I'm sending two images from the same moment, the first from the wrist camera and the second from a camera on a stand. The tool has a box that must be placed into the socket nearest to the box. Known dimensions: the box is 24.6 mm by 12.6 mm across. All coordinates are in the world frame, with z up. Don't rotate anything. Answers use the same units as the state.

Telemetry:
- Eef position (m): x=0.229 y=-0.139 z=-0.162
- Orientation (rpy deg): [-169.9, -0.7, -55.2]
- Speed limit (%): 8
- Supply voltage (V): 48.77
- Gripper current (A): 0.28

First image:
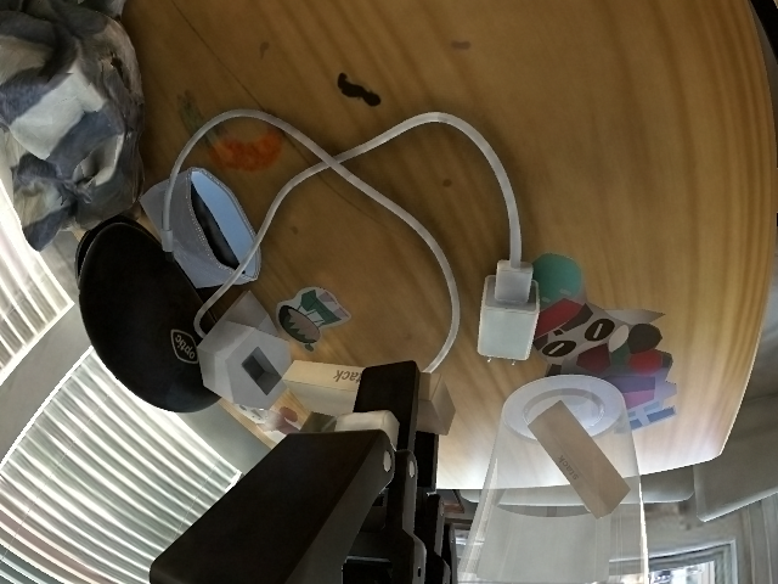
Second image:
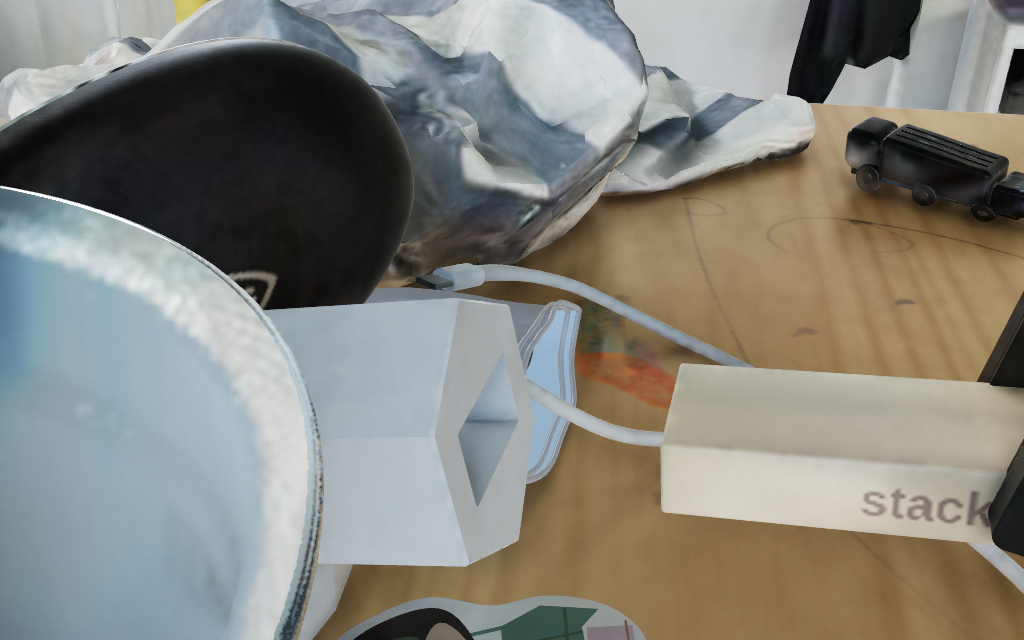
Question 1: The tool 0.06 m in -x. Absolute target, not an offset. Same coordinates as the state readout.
x=0.169 y=-0.139 z=-0.162
